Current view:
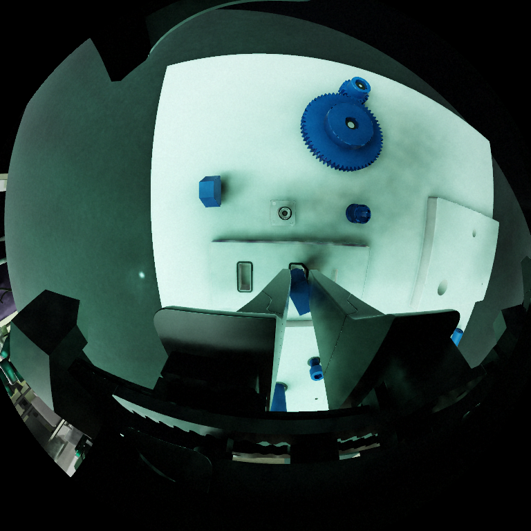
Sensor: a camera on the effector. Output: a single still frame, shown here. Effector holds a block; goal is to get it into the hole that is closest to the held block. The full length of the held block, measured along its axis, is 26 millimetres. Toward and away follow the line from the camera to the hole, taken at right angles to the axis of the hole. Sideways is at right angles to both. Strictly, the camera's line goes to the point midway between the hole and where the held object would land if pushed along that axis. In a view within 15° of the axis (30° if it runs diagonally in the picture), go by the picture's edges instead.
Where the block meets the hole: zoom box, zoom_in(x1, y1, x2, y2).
zoom_in(240, 220, 340, 320)
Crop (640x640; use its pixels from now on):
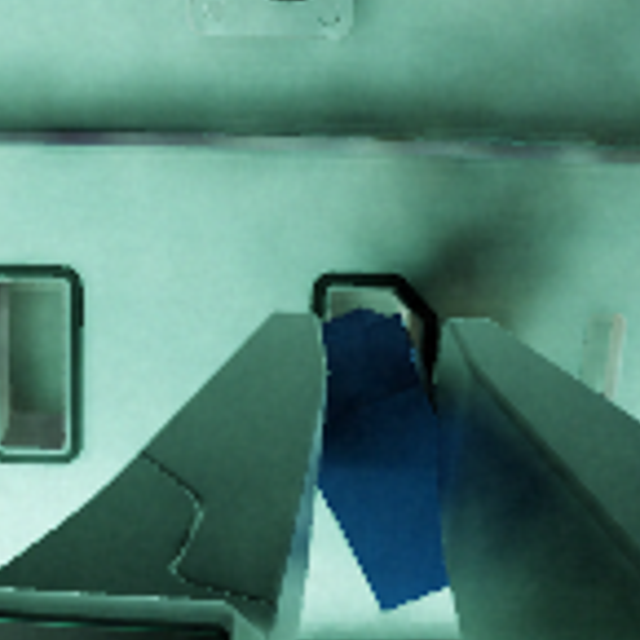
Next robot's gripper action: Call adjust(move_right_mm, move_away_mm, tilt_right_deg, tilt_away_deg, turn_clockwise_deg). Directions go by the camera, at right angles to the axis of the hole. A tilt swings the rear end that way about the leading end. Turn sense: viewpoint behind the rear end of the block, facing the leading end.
adjust(-0.2, 0.5, 6, -3, 0)
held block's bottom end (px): (375, 377)
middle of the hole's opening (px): (370, 372)
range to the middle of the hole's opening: 14.0 cm
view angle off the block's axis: 27 degrees
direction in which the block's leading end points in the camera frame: [0.06, -0.37, 0.93]
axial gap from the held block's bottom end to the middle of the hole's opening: 3 mm
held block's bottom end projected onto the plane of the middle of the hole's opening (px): (370, 368)
